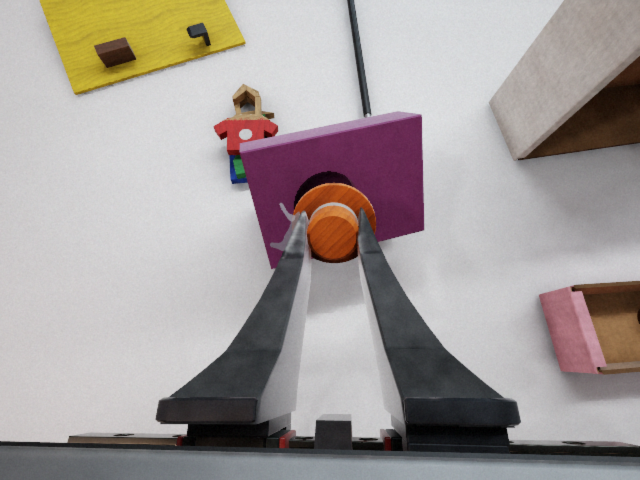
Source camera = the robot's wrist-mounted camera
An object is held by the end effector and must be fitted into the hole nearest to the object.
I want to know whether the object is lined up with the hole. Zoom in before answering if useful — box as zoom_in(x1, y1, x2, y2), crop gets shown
zoom_in(230, 100, 410, 280)
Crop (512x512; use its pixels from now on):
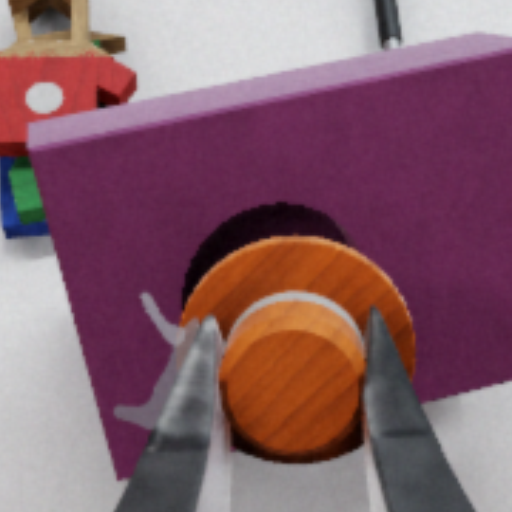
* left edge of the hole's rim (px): [182, 304]
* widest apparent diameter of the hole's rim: 191 px
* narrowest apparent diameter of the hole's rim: 175 px
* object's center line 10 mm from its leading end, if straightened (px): [312, 376]
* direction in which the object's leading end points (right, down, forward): [0.06, -0.40, 0.92]
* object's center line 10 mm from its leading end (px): [293, 375]
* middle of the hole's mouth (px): [276, 298]
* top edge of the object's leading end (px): [297, 235]
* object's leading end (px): [295, 351]
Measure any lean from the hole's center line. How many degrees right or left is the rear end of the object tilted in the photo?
15.7° left.
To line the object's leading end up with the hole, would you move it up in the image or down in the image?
down
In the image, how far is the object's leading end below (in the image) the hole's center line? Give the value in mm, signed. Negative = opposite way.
-5
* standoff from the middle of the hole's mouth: 39 mm
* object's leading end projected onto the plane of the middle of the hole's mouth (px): [244, 277]
